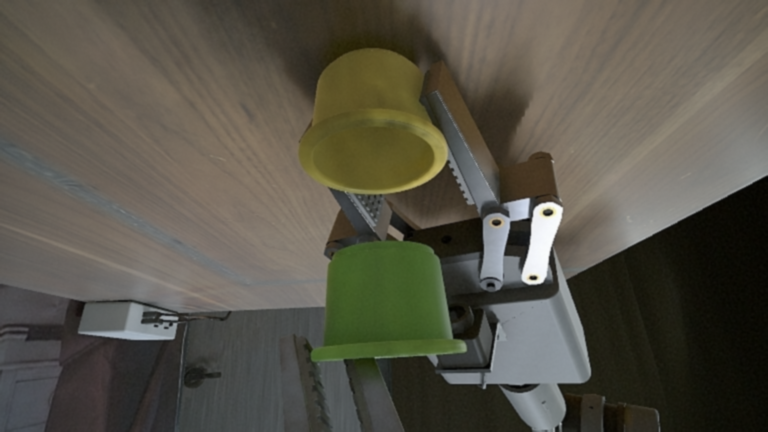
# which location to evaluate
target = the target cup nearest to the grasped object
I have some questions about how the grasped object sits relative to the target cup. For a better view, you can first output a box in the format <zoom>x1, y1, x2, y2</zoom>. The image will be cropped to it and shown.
<zoom>150, 0, 550, 400</zoom>
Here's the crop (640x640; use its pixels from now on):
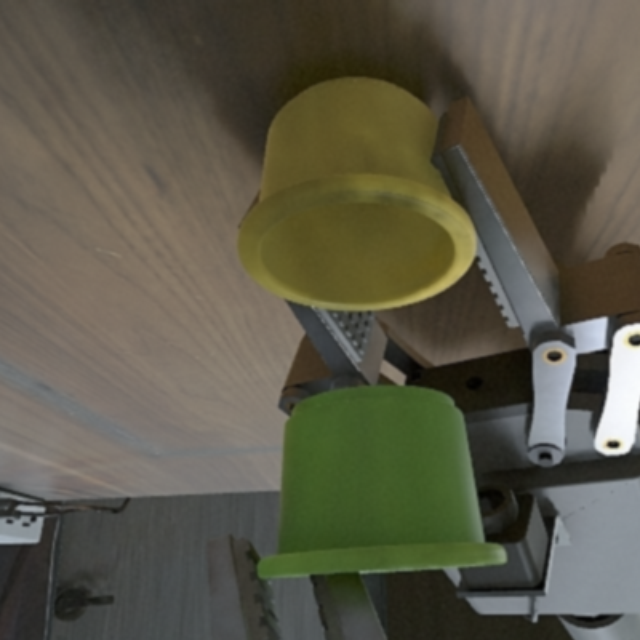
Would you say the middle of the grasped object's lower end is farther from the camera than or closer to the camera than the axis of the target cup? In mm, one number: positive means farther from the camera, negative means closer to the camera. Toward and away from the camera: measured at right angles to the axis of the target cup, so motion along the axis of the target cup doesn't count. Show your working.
Leading end at (373, 408), target cup at (357, 260)
Gap along the axis ≈ 33.2 mm
Pushed straight in, it lands at (367, 278)
Its miss has a component of 17.7 px farther from the camera
Scale that way ≈ 2.06 px/mm
Offset = 17.7 / 2.06 = 8.6 mm
Answer: +8.6
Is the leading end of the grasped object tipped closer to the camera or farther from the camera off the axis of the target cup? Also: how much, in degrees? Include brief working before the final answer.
If it were straight, the grasped object would be seen about 74° from end-on
It's seen about 75° from end-on
Its back end leans 75 - 74 = 1° farther from the camera, so its leading end points closer to the camera
Answer: 1 deg closer
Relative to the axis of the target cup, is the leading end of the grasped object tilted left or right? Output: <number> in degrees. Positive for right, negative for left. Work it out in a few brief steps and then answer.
Leading end at (373, 408)
30 mm back along its center line: (381, 549)
If it were straight, that would be at (379, 549)
The difference has a component of 2.0 px right
At about 4.84 px/mm, that's 2.0 / 4.84 = 0.4 mm
Its back end leans asin(0.4 / 30) = 1° that way, so its leading end points left
Answer: -1
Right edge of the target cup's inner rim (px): (454, 257)
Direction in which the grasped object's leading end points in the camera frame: [-0.06, -0.93, 0.36]
